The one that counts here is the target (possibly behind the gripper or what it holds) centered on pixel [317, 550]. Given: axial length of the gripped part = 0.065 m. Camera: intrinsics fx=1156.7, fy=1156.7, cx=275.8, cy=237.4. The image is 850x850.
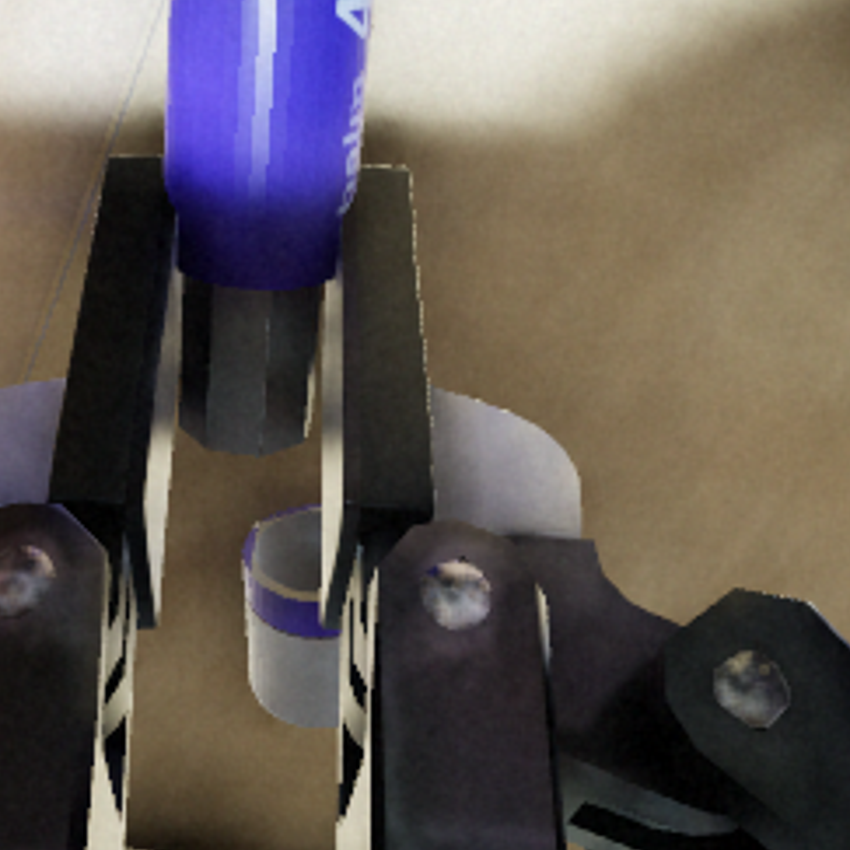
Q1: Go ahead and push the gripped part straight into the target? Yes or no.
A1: No. Tilt the gripped part's tail end 5 degrees left and 4 degrees to the near side, pivoting on its leading end. Shift the gripped part 0.0075 m right and 0.0135 m to the far side. Then guide it straight in.
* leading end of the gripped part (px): (245, 421)
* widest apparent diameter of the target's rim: 125 px
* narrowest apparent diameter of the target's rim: 81 px
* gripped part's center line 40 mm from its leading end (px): (271, 24)
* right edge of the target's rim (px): (380, 548)
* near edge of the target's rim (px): (319, 593)
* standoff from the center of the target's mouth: 0.0272 m
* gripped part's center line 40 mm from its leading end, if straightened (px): (229, 29)
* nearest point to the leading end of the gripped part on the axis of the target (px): (314, 353)
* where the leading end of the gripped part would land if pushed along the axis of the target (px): (253, 631)
